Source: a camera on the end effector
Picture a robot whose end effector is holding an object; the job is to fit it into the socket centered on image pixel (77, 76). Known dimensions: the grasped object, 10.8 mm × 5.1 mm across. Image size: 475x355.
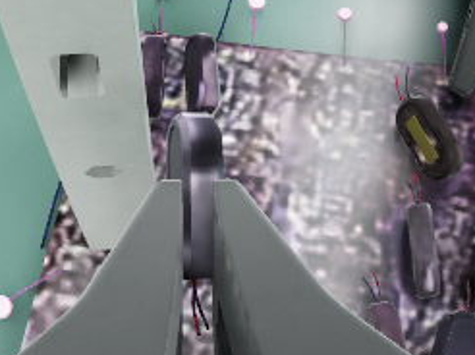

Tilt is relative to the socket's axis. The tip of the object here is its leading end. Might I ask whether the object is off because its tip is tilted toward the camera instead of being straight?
Yes
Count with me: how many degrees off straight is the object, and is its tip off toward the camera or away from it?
24 degrees, toward the camera.
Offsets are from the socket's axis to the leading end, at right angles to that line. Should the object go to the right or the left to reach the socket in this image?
The left
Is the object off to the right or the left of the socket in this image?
The right
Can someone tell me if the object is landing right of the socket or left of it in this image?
It's landing right of it.
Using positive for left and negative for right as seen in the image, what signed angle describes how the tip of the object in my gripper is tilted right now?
-5°
